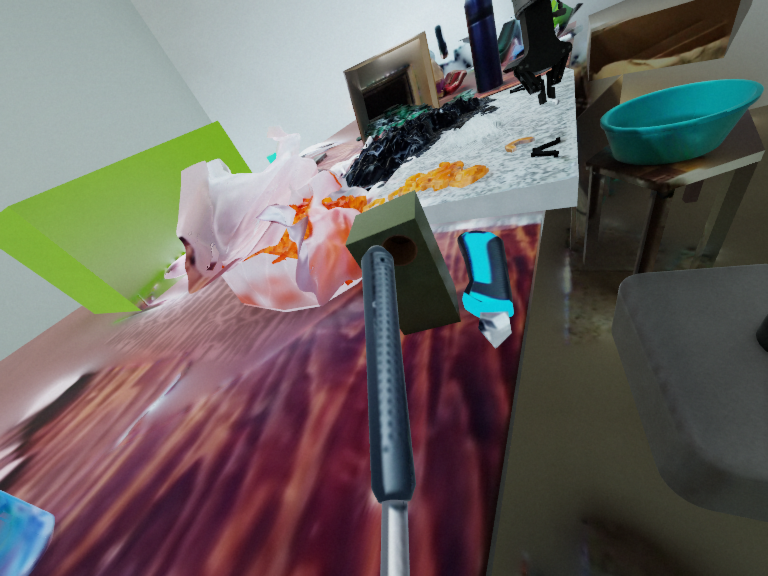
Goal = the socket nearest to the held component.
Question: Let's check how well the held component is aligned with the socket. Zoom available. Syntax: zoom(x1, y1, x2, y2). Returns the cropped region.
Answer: zoom(280, 200, 440, 360)
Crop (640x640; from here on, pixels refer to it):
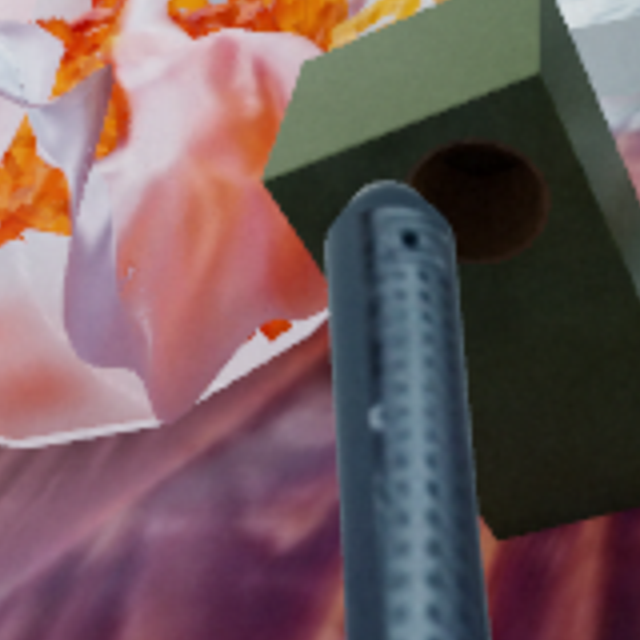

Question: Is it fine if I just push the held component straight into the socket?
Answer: Not yet. Tilt the held component's back end 8° left and 5° toward the camera, pivoting on its leading end. Move the held component 15.8 mm right and 1.9 mm toward the camera. Then push it straight in.

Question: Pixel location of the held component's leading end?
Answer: (387, 211)

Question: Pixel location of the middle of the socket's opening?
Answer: (475, 203)

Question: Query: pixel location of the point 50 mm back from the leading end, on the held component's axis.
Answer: (394, 419)

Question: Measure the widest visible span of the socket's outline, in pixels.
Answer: 137 px

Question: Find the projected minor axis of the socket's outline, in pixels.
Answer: 116 px

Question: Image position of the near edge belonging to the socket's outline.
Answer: (485, 143)

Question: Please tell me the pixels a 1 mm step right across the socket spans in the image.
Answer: 5.4

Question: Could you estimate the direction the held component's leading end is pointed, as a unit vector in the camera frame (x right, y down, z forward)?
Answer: [-0.04, -0.72, 0.69]

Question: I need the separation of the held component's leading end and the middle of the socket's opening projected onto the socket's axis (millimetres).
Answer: 3.4 mm

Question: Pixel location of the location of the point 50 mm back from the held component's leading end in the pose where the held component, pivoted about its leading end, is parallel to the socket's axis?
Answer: (352, 396)

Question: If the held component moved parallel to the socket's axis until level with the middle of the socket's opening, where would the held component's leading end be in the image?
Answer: (389, 201)
